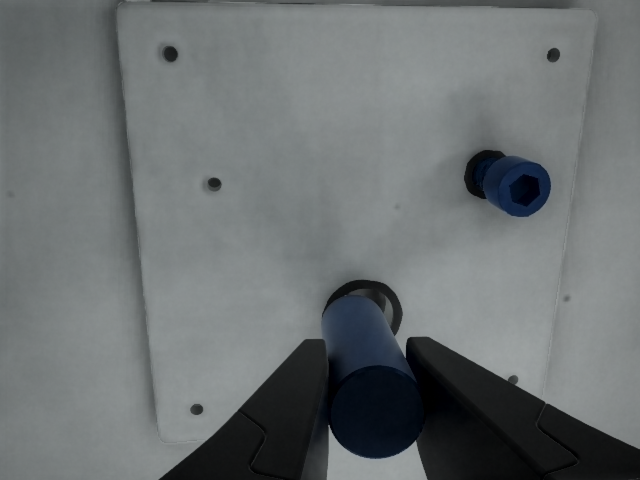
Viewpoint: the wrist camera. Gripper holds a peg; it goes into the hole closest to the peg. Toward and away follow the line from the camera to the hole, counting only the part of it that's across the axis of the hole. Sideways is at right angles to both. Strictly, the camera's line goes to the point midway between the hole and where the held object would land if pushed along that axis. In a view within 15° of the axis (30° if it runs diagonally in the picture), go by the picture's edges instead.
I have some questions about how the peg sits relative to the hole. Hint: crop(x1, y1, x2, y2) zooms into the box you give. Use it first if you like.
crop(170, 100, 550, 480)
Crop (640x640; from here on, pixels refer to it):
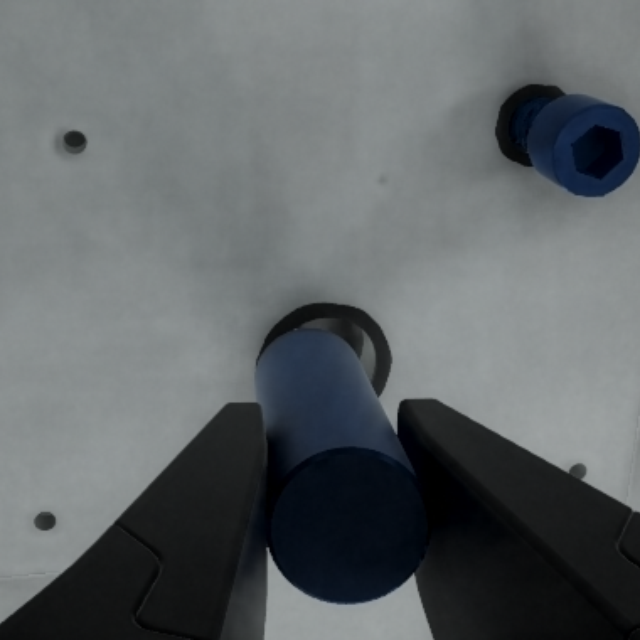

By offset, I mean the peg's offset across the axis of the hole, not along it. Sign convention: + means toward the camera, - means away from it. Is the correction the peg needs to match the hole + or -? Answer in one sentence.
The correction is -.

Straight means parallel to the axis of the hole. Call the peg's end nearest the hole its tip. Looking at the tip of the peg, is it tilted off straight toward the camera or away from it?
Away

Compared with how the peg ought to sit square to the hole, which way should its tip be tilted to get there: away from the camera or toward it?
Toward it

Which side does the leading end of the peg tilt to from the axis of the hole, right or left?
Right

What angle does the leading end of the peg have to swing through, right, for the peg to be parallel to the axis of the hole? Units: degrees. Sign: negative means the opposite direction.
-2.7

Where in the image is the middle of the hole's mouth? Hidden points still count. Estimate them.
(324, 367)

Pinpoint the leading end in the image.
(308, 380)

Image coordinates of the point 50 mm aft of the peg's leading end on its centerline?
(349, 526)

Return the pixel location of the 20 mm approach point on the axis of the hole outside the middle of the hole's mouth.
(358, 431)

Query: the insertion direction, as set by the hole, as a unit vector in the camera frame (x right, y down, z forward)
[-0.16, -0.31, 0.94]

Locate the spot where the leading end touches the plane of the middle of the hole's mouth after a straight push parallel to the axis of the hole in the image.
(296, 354)

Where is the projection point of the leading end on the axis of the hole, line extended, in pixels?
(338, 393)

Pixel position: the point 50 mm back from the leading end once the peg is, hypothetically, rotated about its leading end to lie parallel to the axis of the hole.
(418, 607)
